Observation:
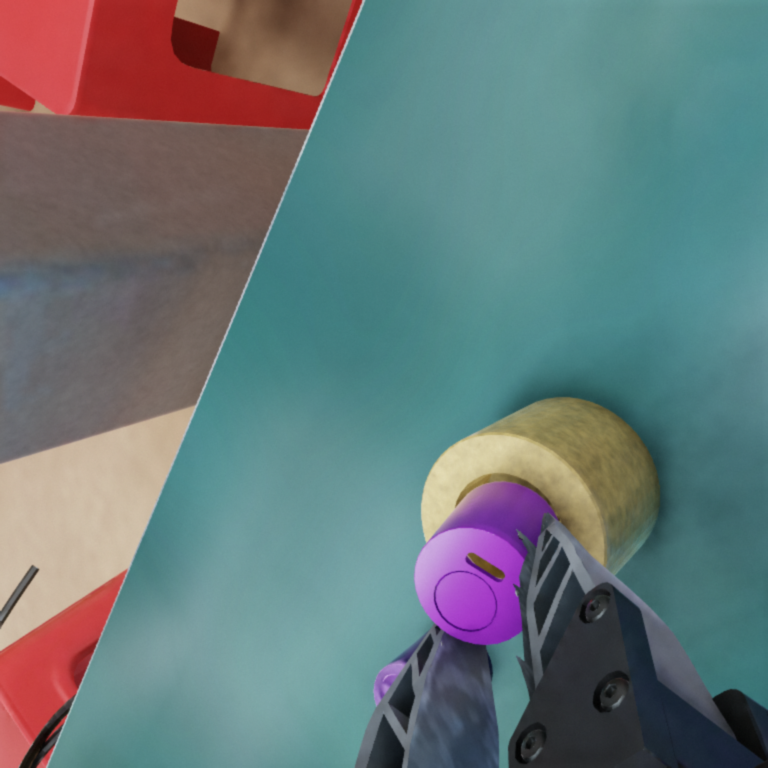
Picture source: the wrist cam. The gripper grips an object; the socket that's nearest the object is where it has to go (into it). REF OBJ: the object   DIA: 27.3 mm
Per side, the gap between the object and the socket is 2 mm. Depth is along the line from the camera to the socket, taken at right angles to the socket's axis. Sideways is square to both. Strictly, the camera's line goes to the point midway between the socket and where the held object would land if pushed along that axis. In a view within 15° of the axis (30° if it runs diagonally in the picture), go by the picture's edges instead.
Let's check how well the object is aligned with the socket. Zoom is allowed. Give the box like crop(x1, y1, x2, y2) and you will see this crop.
crop(390, 430, 640, 680)
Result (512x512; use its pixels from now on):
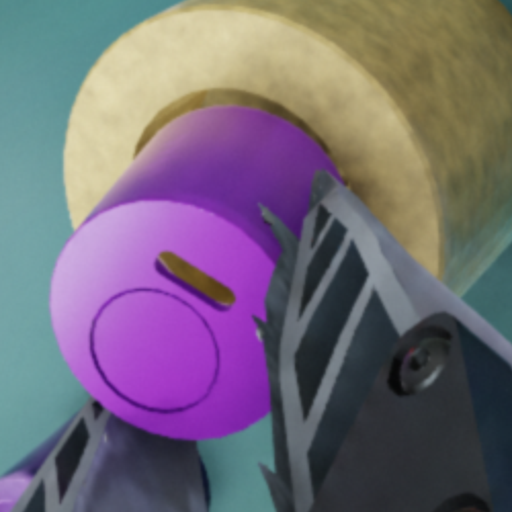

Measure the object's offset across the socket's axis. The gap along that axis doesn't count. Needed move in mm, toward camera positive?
-4 mm

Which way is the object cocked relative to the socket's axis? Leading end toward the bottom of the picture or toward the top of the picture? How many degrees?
up, 9 degrees

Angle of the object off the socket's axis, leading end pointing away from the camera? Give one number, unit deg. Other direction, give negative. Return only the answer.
9

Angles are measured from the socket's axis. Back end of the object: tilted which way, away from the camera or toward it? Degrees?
Toward the camera, 9°
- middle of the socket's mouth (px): [239, 209]
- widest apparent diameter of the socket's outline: 258 px
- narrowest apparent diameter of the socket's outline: 207 px
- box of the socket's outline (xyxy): [130, 88, 357, 328]
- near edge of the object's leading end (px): [321, 145]
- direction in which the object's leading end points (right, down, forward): [0.37, -0.22, 0.90]
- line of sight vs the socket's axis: 34 degrees
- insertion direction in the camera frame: [0.57, -0.20, 0.80]
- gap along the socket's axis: 5 mm
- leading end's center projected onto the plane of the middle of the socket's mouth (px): [259, 196]
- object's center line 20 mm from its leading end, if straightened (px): [159, 273]
